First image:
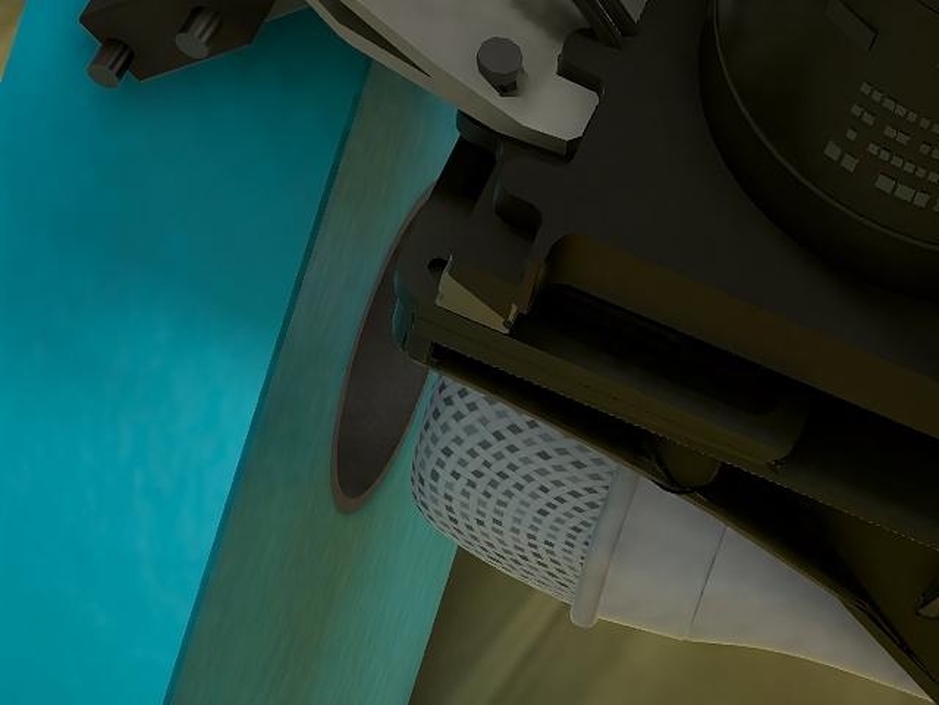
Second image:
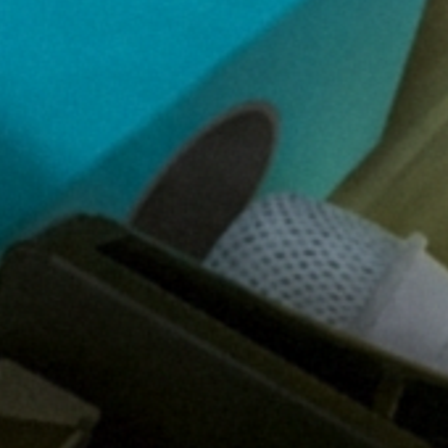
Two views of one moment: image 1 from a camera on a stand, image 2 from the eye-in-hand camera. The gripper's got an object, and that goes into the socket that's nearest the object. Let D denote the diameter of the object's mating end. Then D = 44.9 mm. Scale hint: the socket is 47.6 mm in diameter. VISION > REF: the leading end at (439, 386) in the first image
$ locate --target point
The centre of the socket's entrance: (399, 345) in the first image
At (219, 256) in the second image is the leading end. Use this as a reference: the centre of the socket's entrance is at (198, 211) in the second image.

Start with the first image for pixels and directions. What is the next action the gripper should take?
Swing the object's tail end 3 degrees up in the image and 5 degrees closer to the camera, pivoting on its leading end. Move the object 4 mm up in the image and 4 mm farther from the camera. Then slide it straight in.
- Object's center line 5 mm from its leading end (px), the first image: (470, 398)
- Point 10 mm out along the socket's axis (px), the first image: (461, 365)
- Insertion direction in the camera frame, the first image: [-0.93, -0.29, 0.21]
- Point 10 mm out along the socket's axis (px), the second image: (238, 239)
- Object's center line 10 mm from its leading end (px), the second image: (262, 283)
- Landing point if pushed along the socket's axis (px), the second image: (185, 232)
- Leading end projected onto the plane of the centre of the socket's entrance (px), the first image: (385, 369)
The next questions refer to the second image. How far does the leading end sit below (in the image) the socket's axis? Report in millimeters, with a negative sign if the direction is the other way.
+5
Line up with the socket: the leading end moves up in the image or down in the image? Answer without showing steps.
Up
